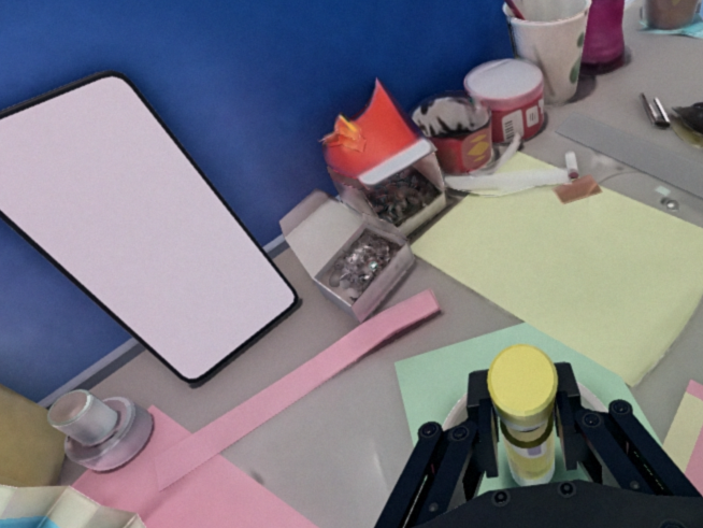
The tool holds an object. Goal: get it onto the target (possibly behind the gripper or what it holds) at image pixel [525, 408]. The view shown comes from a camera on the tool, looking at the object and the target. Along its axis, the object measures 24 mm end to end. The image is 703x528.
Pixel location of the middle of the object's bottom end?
[523, 397]
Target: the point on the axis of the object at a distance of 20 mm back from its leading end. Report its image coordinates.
[522, 381]
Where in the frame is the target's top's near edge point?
[528, 432]
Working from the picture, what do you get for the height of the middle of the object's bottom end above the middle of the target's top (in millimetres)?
15.7 mm
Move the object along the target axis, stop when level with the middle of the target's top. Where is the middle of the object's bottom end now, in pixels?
[525, 415]
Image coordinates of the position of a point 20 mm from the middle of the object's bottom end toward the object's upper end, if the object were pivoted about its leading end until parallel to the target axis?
[519, 370]
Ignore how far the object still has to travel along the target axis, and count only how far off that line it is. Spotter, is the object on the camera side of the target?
Yes
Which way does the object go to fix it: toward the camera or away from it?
Away from the camera, 2.2 mm.
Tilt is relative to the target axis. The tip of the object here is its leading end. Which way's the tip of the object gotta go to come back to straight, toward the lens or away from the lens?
Toward
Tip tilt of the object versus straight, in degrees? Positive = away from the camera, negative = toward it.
+10°
